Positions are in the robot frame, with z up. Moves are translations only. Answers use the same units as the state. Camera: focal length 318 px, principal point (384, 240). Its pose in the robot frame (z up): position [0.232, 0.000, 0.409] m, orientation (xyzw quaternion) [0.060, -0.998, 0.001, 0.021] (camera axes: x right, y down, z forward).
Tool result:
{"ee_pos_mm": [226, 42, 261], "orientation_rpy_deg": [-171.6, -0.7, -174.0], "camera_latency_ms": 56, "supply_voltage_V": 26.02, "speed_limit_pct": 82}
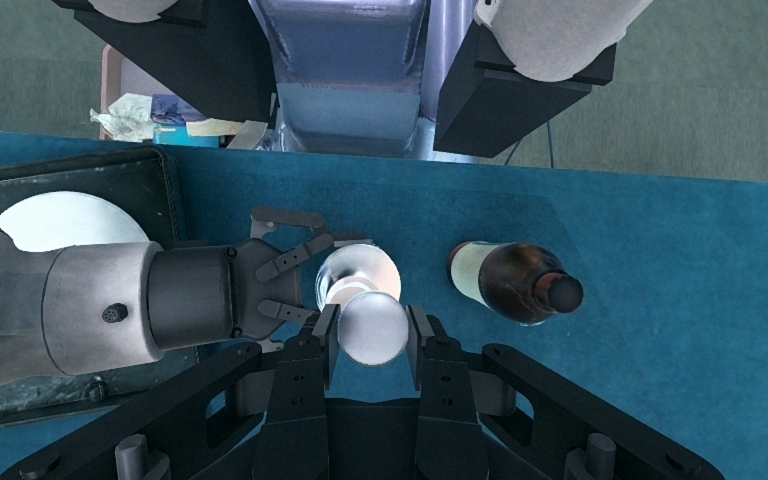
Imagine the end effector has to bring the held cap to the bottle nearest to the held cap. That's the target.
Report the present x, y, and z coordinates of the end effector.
[226, 42, 261]
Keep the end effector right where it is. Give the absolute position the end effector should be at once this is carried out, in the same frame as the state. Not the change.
[226, 42, 261]
